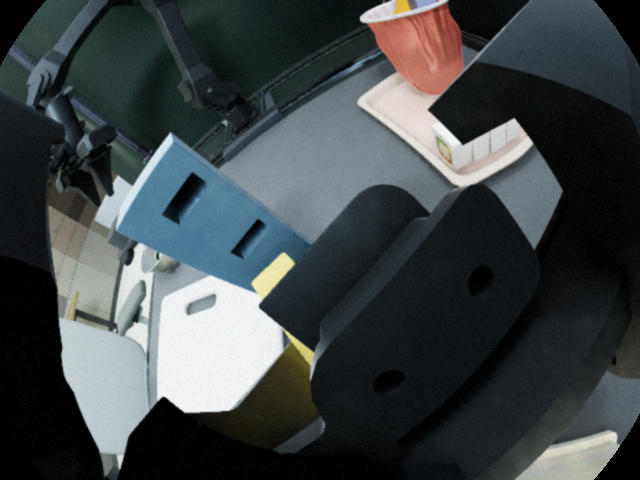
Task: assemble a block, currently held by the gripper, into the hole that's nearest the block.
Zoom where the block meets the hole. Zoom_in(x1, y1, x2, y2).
zoom_in(200, 200, 310, 310)
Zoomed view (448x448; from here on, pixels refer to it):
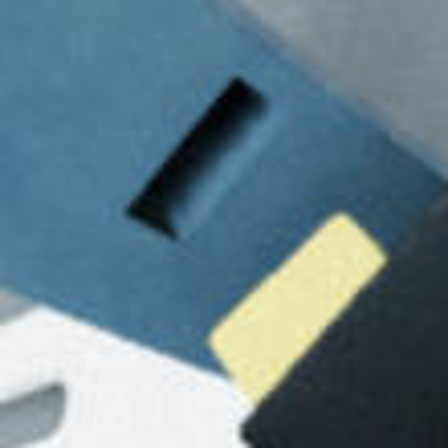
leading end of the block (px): (290, 286)
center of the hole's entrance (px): (207, 162)
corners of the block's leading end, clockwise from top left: (205, 335), (341, 208), (372, 239), (243, 358)
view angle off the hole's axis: 39°
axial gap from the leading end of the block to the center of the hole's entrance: 31.8 mm
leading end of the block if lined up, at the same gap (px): (293, 286)
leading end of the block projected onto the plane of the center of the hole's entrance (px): (204, 163)
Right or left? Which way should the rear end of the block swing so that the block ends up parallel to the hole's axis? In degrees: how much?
1° left
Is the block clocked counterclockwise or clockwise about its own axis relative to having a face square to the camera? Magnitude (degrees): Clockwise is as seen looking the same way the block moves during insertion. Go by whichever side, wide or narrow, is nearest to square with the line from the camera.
9° counterclockwise
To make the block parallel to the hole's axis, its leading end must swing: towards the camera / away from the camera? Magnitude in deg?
7° away
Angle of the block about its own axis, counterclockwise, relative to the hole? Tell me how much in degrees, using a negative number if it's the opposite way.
-10
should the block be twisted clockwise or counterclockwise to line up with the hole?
counterclockwise
